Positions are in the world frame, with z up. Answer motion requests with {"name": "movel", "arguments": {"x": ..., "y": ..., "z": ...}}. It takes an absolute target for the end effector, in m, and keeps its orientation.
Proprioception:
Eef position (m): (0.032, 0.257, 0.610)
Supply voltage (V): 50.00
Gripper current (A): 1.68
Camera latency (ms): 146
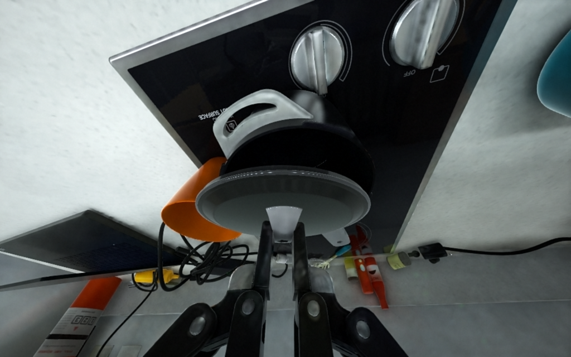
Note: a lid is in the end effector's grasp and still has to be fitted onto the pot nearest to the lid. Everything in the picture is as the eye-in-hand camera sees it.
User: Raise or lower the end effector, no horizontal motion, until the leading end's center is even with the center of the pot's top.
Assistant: {"name": "movel", "arguments": {"x": 0.032, "y": 0.257, "z": 0.595}}
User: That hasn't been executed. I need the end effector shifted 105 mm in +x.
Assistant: {"name": "movel", "arguments": {"x": 0.137, "y": 0.257, "z": 0.610}}
